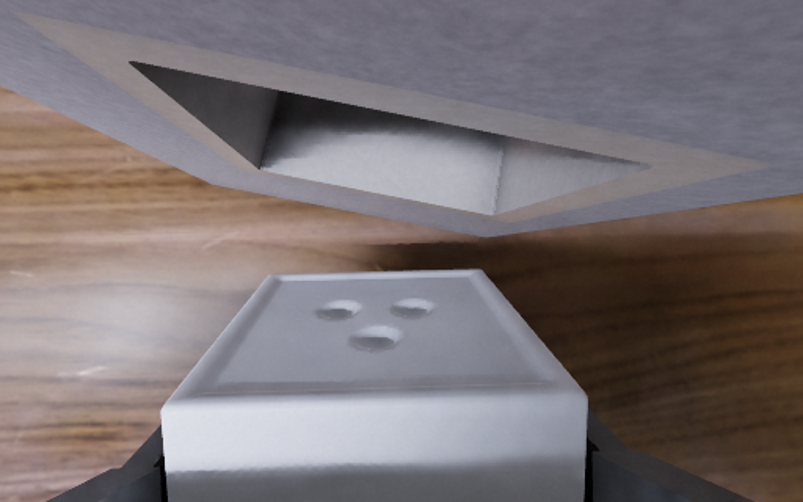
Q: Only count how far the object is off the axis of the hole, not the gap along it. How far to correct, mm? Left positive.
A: 3.7 mm
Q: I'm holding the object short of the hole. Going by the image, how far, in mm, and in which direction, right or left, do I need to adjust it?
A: 3.7 mm, left
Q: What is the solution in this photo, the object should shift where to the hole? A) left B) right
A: A
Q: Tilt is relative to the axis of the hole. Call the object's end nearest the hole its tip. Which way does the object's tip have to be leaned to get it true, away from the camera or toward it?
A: Away
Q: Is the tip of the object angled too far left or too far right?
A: Too far left
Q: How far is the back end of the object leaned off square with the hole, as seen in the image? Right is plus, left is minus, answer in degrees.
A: 12°
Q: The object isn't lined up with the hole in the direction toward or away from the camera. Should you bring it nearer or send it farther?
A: Nearer
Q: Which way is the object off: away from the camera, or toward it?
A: away
